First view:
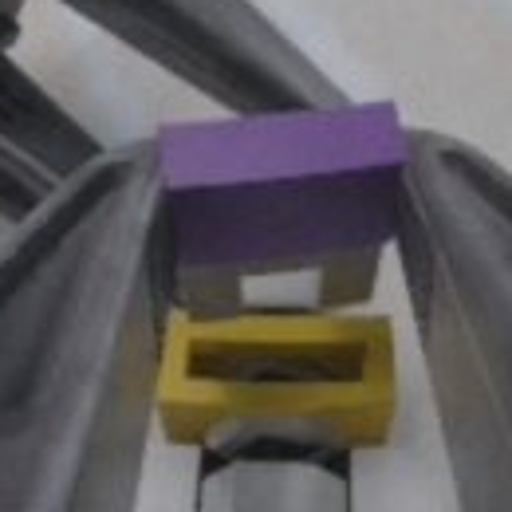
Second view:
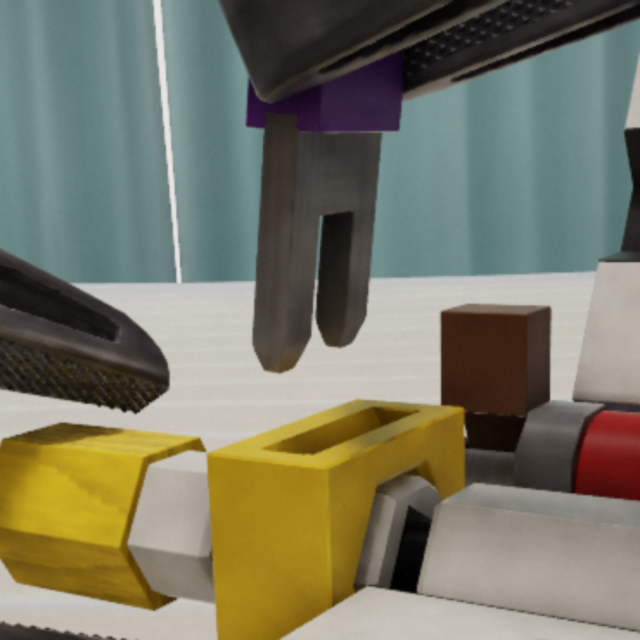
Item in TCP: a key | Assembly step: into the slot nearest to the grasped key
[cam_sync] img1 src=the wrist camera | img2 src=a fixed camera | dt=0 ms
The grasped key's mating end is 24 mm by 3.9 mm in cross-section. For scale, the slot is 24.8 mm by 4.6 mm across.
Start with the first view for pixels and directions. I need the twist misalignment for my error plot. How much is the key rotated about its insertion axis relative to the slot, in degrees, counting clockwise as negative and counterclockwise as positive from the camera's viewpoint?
9°
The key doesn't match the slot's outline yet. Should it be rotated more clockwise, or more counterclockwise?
It should be rotated more clockwise.
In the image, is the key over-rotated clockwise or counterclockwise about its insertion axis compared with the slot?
counterclockwise
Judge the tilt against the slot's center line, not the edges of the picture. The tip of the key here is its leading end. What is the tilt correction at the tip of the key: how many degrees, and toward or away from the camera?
7° toward the camera
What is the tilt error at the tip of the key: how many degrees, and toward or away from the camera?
7° away from the camera
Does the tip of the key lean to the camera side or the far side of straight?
It leans to the far side, by 7°.
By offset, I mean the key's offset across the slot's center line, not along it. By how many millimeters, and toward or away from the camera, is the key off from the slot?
4.3 mm away from the camera.
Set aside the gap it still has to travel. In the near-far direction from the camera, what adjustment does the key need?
Move it nearer the camera.
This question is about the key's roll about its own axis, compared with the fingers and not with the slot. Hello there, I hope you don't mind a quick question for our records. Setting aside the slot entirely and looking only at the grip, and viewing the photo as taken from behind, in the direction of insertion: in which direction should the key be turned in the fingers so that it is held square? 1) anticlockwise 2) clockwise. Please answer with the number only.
2
